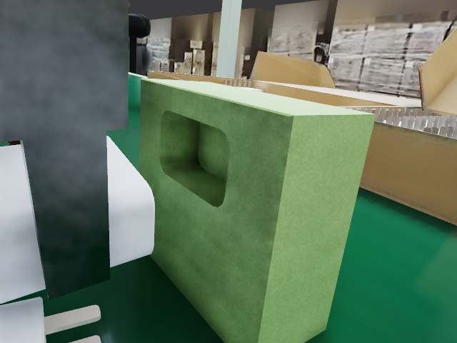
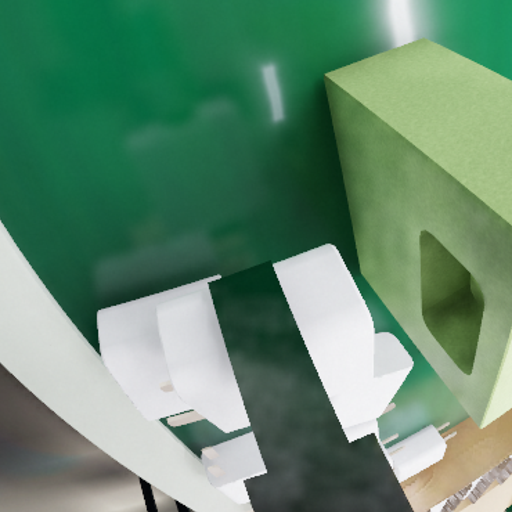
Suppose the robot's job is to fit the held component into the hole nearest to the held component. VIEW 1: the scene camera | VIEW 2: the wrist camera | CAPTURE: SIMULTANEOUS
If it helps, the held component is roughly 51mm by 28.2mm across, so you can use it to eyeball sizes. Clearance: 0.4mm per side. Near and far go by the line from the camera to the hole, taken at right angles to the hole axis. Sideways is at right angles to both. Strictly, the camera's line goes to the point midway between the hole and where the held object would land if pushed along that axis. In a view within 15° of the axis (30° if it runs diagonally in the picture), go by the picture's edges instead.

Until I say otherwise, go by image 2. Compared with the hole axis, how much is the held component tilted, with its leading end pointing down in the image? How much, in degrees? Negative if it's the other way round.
5
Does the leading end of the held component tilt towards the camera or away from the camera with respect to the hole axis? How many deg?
1 degree towards
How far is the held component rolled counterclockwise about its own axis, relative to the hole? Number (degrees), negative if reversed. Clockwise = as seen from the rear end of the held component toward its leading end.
-9
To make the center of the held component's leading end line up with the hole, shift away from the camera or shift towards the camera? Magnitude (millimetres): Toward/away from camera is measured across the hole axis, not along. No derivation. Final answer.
4.4 mm towards
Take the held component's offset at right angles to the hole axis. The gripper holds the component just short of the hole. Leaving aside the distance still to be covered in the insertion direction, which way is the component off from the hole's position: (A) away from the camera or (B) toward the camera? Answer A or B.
A
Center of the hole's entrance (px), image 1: (188, 154)
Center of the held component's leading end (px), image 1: (127, 189)
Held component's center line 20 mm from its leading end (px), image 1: (69, 202)
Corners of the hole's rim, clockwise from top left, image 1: (161, 107), (231, 133), (223, 213), (159, 169)
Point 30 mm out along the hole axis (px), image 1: (113, 161)
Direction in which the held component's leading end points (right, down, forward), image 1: [0.82, -0.18, 0.55]
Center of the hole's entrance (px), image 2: (448, 309)
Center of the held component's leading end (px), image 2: (354, 318)
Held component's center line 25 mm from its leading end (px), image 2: (273, 349)
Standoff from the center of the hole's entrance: 24.4 mm
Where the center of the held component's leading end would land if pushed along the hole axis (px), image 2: (425, 279)
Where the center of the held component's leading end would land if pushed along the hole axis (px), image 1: (184, 181)
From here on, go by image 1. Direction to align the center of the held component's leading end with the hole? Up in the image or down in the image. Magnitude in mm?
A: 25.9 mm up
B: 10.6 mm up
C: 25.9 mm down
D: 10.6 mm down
B
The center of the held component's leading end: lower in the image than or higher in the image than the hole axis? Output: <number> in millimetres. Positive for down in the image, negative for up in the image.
10.6
